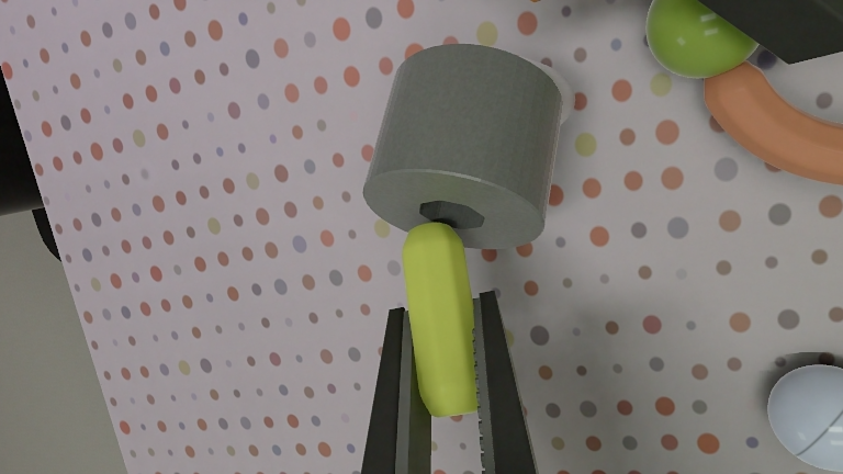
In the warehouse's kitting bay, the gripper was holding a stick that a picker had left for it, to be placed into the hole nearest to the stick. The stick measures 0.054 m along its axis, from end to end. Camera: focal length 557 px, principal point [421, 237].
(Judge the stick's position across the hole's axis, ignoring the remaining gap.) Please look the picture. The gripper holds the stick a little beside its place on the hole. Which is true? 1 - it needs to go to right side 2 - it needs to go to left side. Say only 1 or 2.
1

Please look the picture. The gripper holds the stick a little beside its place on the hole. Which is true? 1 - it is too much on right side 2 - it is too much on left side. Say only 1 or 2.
2

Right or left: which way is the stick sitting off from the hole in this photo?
left

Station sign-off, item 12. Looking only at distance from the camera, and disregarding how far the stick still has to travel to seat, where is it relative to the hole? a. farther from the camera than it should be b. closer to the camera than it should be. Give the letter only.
a

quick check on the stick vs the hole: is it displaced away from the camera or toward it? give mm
away from the camera, 7.0 mm

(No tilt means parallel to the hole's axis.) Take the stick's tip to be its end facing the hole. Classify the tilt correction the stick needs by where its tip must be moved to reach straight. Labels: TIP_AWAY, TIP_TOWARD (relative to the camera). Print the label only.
TIP_TOWARD

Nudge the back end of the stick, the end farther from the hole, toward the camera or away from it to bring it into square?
Away from it

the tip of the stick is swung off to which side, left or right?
left

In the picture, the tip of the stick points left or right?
left
